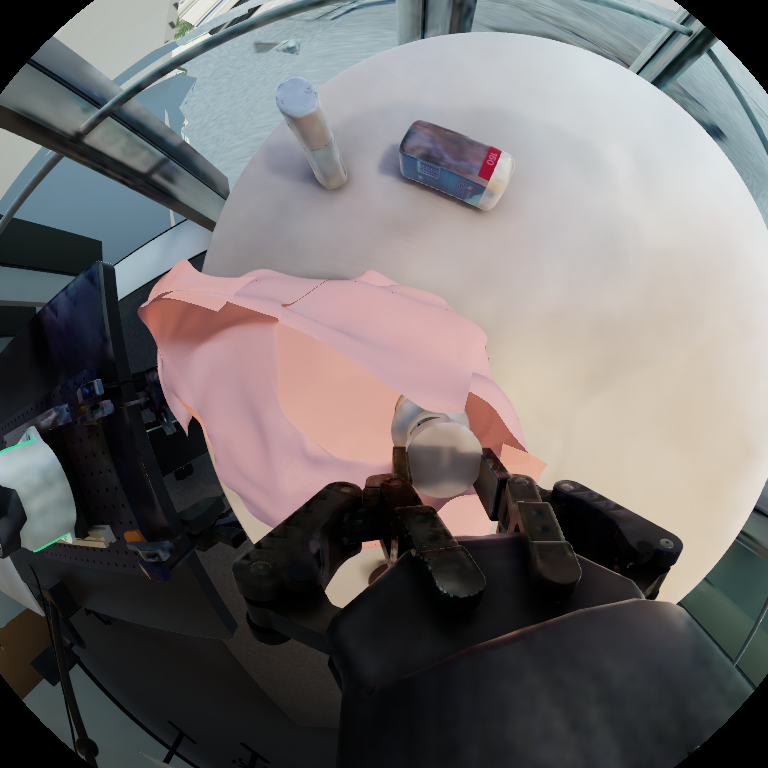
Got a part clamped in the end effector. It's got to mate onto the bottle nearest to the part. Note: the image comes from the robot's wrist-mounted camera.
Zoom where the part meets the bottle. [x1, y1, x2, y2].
[370, 390, 510, 530]
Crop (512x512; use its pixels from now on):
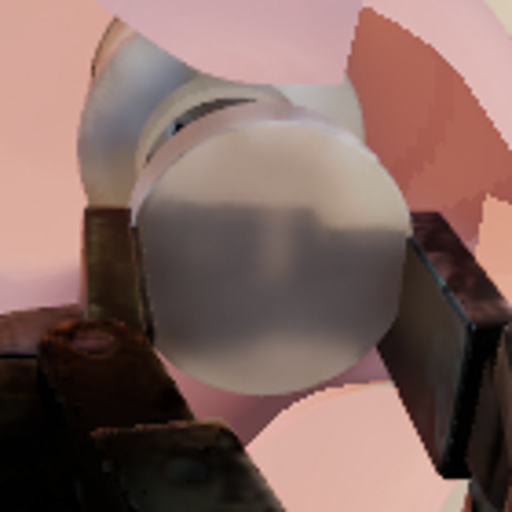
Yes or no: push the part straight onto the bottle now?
Yes. It's lined up and straight, so guide it straight on.
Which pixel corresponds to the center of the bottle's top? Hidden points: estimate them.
(232, 185)
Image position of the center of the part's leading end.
(261, 236)
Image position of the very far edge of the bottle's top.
(259, 266)
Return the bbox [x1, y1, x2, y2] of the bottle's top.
[142, 98, 321, 270]
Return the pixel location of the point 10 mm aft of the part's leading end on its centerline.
(270, 259)
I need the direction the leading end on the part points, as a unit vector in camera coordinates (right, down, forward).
[0.05, -0.11, 0.99]
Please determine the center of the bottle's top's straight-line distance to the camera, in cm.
20.7 cm
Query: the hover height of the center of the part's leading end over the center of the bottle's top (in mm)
34
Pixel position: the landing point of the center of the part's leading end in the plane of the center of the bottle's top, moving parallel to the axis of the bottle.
(239, 173)
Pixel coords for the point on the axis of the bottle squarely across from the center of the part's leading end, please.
(252, 250)
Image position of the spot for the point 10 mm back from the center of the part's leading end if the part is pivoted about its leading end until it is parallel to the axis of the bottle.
(269, 258)
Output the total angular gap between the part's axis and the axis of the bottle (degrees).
1
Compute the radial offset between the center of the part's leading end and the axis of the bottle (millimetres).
2
